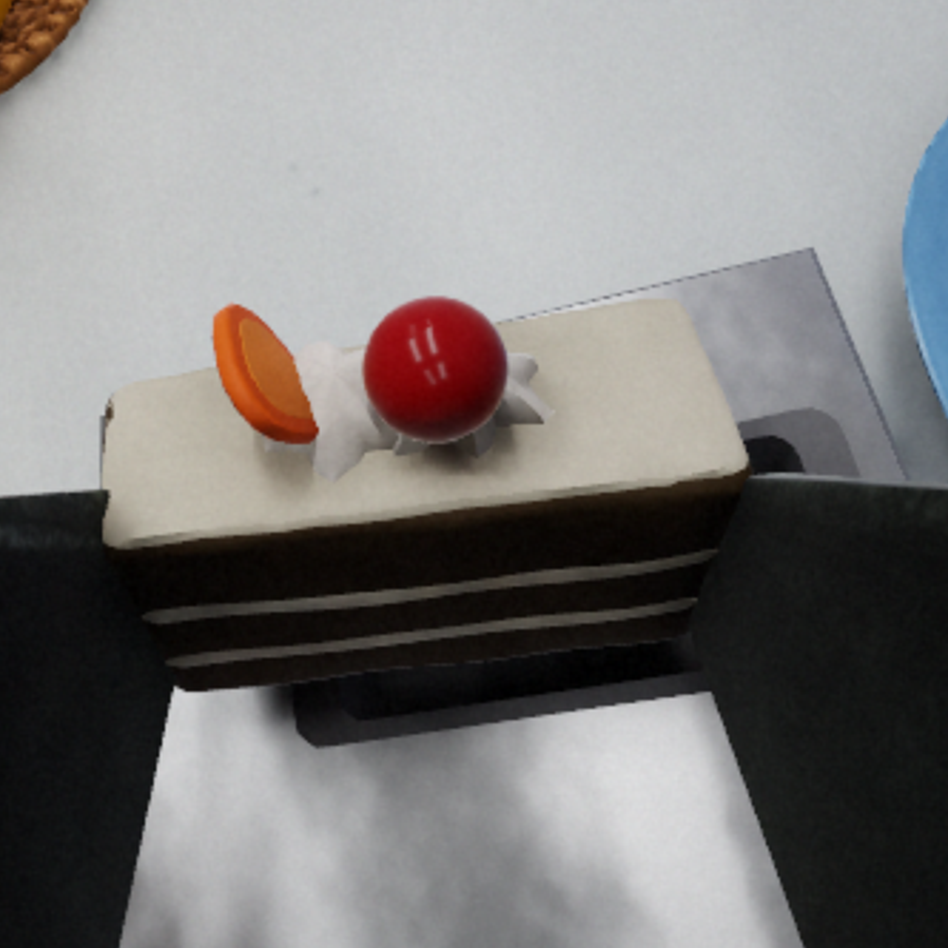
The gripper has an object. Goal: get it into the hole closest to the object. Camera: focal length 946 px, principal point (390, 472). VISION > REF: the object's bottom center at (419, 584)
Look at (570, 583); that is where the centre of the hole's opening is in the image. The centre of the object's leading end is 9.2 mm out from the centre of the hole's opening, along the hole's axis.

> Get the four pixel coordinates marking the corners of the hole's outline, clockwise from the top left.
(320, 530), (789, 430), (867, 642), (342, 737)

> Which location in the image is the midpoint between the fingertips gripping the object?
(418, 478)

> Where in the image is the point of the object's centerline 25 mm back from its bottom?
(413, 473)

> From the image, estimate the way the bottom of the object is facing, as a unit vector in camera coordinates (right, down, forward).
[0.05, 0.59, 0.80]

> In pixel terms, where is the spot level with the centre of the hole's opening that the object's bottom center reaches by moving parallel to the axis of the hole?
(432, 604)

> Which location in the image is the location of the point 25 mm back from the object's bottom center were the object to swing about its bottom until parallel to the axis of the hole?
(377, 515)

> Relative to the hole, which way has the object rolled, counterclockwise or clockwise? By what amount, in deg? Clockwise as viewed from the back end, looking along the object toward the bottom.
0°

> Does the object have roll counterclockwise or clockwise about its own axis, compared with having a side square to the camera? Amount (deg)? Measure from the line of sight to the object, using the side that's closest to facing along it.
5° counterclockwise

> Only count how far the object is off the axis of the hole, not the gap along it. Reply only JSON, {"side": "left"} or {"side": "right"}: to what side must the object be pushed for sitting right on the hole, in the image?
{"side": "right"}

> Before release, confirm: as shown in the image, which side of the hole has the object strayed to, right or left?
Left

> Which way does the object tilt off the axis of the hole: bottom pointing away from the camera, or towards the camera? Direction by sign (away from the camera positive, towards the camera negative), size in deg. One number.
-9

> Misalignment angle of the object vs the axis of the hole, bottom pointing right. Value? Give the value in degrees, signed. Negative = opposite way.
-12

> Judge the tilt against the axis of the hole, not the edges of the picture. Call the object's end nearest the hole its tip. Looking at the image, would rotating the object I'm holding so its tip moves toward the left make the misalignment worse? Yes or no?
Yes

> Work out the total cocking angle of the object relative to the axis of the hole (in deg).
15

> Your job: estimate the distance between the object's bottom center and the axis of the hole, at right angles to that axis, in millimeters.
20
